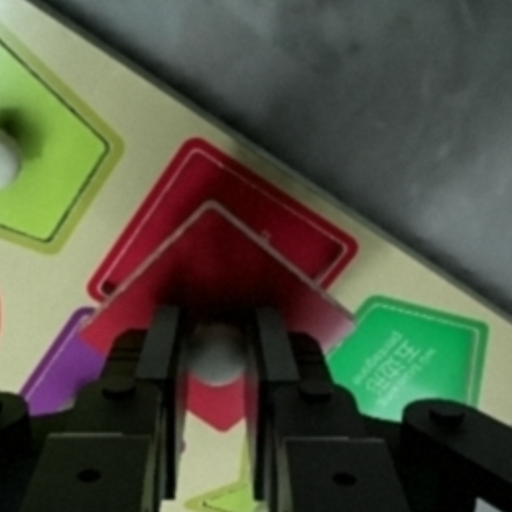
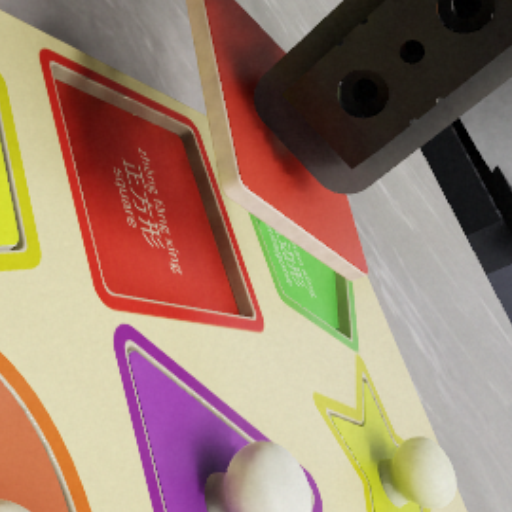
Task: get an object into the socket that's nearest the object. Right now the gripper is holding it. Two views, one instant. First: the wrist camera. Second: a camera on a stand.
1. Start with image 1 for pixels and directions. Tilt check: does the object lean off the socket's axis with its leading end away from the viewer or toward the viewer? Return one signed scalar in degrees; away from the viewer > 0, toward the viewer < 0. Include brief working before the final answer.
Leading end at (217,322)
10 mm back along its center line: (217,351)
If it were straight, that would be at (217,348)
The difference has a component of 3.9 px away from the viewer
At about 4.18 px/mm, that's 3.9 / 4.18 = 0.9 mm
Its tail end leans asin(0.9 / 10) = 5° that way, so its leading end points toward the viewer
So: -5
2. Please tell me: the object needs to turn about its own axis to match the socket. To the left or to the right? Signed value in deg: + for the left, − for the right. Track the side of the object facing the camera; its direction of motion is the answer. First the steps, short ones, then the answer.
Across its leading end, its midline runs from (140,265) to (287,373)
Matched to the socket, that would run from (131,275) to (296,365)
So it's rolled about 9° to the right
So: 9
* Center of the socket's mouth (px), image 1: (221,269)
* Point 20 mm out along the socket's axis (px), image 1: (220,311)
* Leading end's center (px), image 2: (268,130)
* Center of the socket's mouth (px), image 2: (157,195)
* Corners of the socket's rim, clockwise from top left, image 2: (49,60), (192,128), (256,319), (106,292)
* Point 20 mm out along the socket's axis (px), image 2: (247,140)
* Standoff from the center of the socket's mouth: 24.1 mm
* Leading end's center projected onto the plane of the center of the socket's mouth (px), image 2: (157,197)
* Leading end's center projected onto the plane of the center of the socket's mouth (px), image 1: (218,270)
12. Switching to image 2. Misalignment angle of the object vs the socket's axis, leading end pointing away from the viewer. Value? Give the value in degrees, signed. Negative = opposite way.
0
